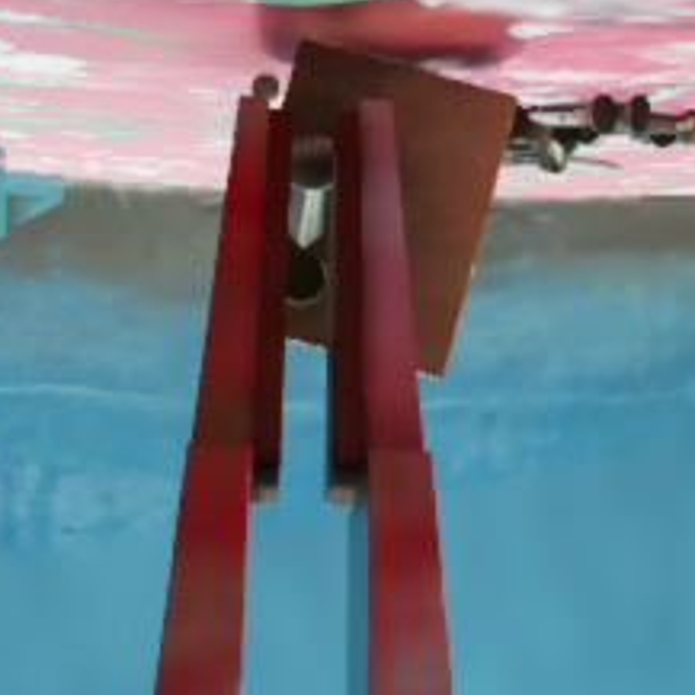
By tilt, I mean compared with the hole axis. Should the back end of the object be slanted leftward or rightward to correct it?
It should be slanted leftward.

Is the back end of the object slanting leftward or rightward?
It slants rightward.

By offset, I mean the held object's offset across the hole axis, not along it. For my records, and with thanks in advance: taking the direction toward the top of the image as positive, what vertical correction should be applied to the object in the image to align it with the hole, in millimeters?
-5 mm

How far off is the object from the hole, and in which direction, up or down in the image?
5 mm up

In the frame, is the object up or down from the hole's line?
It's up from the line in the frame.

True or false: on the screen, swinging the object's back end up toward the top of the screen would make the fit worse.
True
